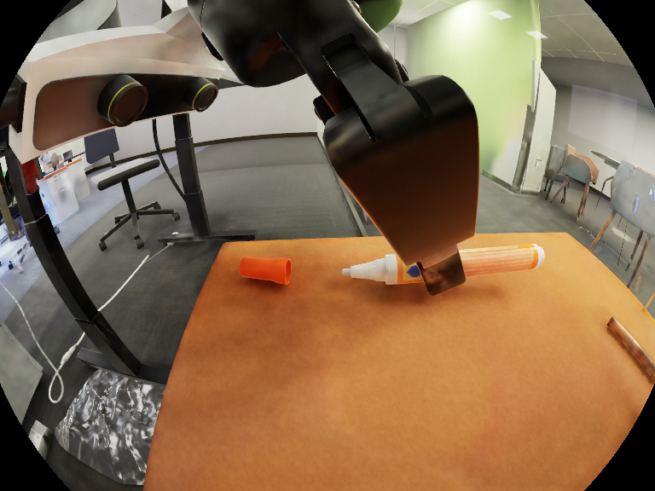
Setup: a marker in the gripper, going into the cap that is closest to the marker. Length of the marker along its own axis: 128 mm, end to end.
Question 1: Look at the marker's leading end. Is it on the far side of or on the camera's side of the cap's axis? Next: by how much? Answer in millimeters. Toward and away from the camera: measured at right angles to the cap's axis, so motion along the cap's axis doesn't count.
Can't tell exactly from this view: somewhere between 5.0 mm to the camera's side and 6.0 mm to the far side. I'd look again from closer, or from another side.
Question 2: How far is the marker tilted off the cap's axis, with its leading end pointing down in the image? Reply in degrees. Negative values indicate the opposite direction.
7
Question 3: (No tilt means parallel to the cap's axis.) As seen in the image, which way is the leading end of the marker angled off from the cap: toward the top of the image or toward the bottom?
bottom
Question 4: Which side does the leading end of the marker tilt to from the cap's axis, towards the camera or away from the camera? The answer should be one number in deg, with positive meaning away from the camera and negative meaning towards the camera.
4
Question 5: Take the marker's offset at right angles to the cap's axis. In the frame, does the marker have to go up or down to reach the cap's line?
It has to go down in the frame.
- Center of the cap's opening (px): (288, 271)
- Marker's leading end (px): (341, 272)
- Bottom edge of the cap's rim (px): (287, 282)
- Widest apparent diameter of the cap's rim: 23 px
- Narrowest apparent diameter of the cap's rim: 5 px
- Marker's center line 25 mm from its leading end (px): (387, 269)
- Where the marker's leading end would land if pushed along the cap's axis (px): (288, 268)
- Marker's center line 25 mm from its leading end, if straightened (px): (387, 275)
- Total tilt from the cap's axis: 8°
